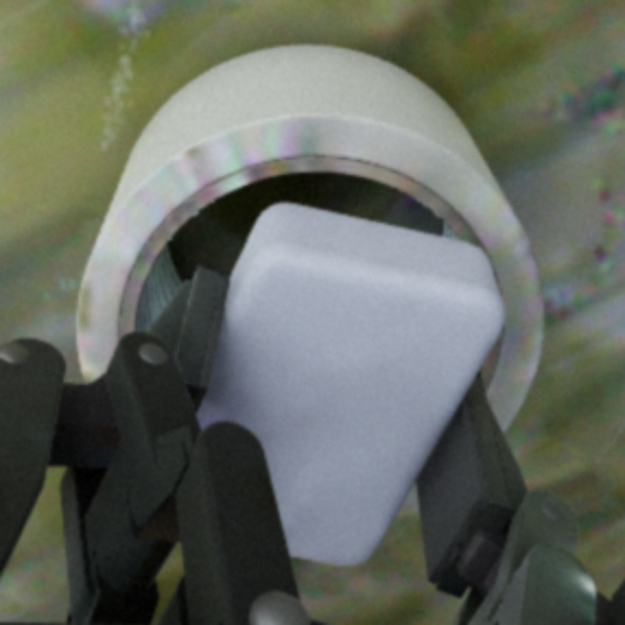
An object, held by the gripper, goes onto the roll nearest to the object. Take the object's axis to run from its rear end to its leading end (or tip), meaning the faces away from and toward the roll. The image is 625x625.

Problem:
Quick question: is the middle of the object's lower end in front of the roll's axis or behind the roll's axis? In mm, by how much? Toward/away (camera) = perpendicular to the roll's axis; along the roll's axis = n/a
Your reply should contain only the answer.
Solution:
behind, 0.5 mm
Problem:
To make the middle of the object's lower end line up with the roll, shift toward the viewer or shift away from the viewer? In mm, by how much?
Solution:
toward, 0.5 mm
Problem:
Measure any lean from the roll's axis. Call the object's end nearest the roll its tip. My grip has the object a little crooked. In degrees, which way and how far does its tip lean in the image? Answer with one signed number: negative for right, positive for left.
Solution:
-3°
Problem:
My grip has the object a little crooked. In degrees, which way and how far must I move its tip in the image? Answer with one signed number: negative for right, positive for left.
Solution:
3°
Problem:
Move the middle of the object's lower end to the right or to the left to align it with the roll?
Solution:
left
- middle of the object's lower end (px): (318, 351)
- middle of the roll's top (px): (314, 336)
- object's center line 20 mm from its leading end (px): (317, 412)
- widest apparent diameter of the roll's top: 470 px
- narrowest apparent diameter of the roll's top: 412 px
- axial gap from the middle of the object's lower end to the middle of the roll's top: 4.8 mm
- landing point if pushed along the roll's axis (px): (317, 338)
